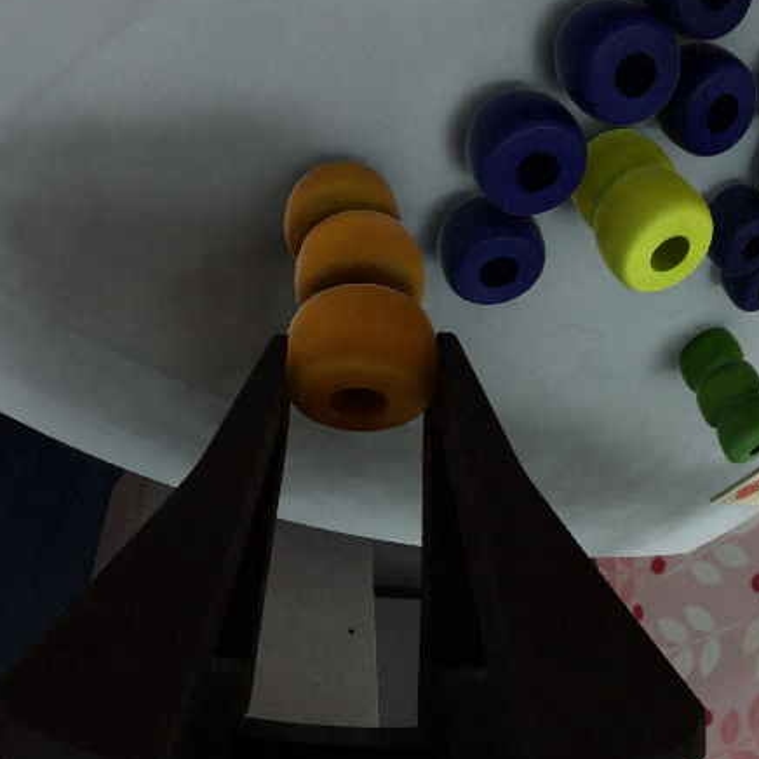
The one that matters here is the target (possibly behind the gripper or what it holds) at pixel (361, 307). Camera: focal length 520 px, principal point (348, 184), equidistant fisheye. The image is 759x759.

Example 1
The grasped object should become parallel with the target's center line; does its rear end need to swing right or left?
right
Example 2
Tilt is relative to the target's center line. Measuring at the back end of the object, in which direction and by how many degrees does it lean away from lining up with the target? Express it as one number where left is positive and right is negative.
+4.2°
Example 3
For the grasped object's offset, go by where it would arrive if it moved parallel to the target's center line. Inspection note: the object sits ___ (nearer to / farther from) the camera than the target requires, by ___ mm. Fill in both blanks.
Nearer to, 2 mm
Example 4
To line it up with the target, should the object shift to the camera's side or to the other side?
the other side
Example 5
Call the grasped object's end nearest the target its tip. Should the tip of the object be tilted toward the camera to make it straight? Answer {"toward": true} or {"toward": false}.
{"toward": false}
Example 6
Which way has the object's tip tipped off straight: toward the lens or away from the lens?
Toward the lens, by 3.4°.
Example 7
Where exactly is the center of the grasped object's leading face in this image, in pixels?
(362, 322)
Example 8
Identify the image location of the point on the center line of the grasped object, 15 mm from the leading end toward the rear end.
(359, 387)
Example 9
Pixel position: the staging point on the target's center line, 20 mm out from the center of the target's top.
(364, 385)
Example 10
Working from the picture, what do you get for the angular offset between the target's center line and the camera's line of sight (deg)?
46.5°
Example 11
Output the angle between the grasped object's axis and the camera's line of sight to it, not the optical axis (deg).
51.6°
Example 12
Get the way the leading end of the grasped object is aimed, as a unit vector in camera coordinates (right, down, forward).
[0.06, -0.59, 0.80]
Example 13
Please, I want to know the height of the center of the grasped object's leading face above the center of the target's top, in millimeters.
6 mm
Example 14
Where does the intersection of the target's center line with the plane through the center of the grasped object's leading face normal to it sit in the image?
(362, 330)
